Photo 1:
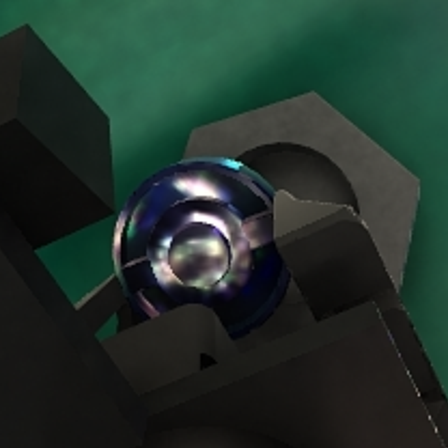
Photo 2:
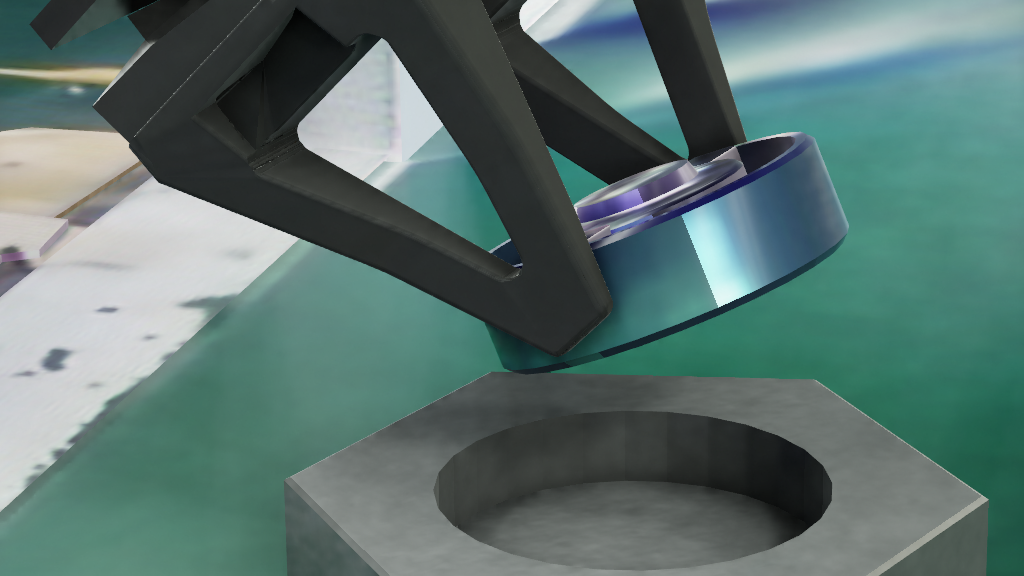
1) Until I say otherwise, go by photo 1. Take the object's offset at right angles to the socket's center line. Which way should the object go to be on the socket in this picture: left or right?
right
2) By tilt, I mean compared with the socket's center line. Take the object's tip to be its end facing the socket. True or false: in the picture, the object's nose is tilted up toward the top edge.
True
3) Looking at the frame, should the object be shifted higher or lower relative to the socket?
Higher
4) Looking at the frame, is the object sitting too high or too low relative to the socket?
Too low
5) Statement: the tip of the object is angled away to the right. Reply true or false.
false
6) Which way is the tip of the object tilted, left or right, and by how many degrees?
Left, 7 degrees
